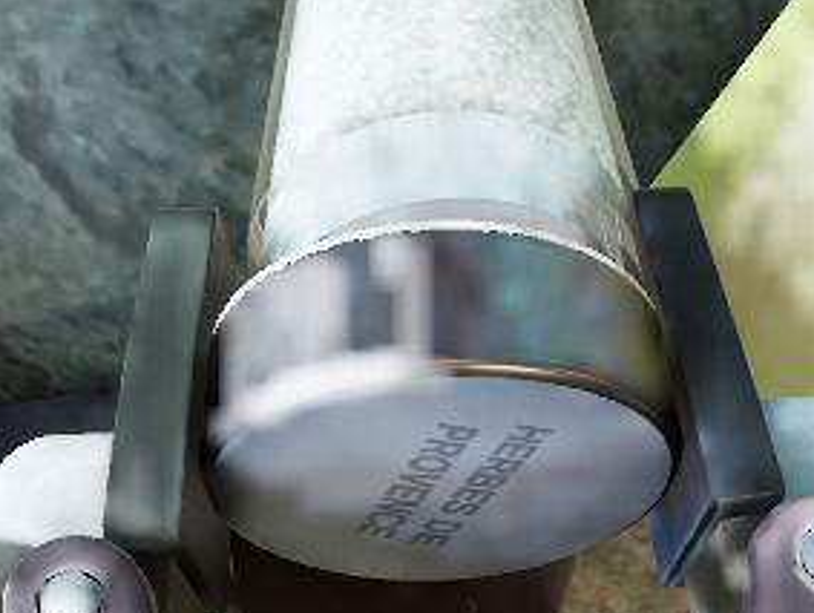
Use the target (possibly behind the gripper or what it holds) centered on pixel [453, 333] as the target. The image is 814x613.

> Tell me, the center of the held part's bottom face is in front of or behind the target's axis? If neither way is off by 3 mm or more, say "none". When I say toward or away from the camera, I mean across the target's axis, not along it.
none

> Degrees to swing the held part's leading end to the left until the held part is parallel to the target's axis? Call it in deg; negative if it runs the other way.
0

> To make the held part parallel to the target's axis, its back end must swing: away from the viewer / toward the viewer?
toward

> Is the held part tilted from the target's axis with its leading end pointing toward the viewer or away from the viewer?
toward
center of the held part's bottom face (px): (436, 368)
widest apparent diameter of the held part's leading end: 449 px
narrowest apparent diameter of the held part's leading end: 253 px
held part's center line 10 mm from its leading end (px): (440, 456)
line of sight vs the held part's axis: 57°
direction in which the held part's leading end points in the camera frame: [-0.05, -0.63, 0.77]
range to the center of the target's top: 9.8 cm
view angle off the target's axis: 51°
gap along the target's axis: 4.3 mm
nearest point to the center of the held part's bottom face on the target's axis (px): (455, 366)
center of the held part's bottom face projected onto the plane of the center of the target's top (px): (434, 335)
